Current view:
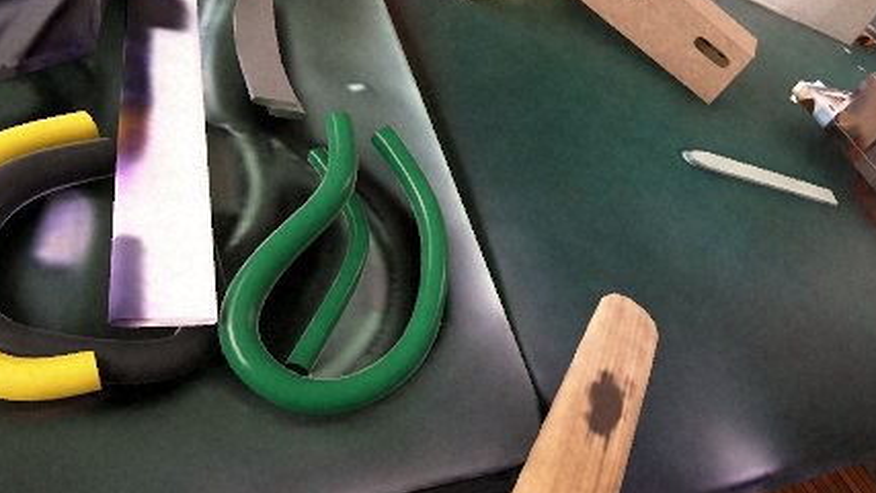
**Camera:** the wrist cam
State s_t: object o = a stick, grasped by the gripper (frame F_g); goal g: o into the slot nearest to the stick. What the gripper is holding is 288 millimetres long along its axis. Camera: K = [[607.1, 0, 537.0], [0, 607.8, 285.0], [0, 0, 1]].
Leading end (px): [634, 304]
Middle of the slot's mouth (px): [711, 52]
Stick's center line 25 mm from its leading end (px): [613, 363]
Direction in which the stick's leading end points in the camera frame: [0.35, -0.66, 0.67]
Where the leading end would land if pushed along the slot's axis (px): [710, 49]

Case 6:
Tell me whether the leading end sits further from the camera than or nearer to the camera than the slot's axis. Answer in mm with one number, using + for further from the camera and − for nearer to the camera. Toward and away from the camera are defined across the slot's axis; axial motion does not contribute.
-1.7

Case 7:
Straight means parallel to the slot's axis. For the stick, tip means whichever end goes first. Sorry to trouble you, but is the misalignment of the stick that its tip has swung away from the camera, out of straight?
No

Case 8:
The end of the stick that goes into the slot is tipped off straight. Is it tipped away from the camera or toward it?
toward

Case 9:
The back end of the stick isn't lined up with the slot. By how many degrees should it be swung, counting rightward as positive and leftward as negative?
+2°

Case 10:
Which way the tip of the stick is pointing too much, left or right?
It points too much to the right.
